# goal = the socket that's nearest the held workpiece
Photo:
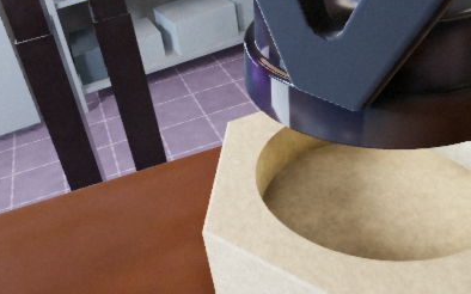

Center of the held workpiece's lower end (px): [375, 69]
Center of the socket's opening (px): [375, 167]
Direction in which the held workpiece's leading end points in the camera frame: [0.16, 0.84, 0.52]
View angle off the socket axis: 51°
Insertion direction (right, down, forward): [0.20, 0.85, 0.49]
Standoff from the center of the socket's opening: 30 mm
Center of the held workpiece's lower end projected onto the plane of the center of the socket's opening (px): [374, 166]
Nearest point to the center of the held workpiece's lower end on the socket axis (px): [376, 69]

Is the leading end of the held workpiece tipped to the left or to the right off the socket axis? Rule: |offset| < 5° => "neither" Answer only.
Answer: neither

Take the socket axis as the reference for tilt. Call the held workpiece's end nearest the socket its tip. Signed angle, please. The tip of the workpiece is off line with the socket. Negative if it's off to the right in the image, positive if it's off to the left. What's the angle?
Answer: 3°
